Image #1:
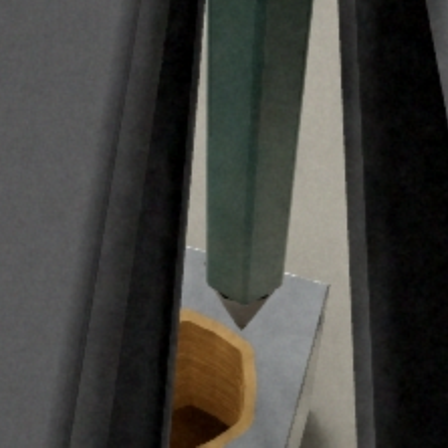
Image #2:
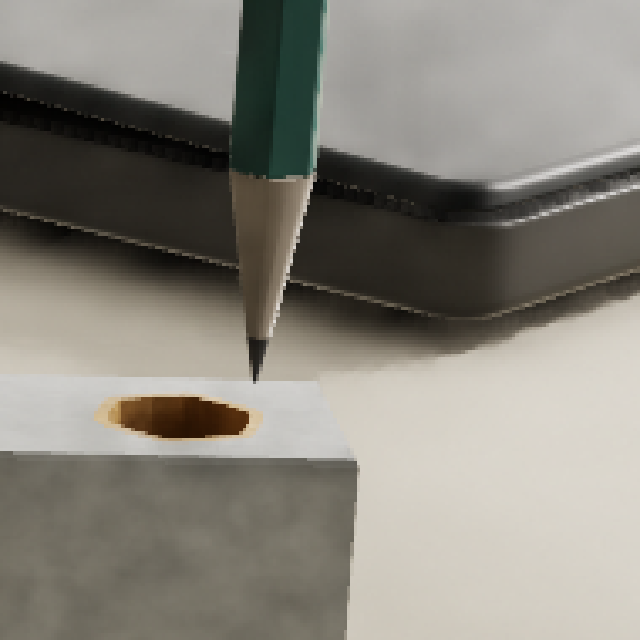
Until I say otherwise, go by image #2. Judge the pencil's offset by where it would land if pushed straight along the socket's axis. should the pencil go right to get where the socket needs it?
no
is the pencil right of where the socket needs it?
yes
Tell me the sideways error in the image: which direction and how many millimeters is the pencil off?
Right, 6 mm
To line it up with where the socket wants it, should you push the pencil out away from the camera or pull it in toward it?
Push out
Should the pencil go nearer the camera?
No
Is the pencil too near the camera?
Yes
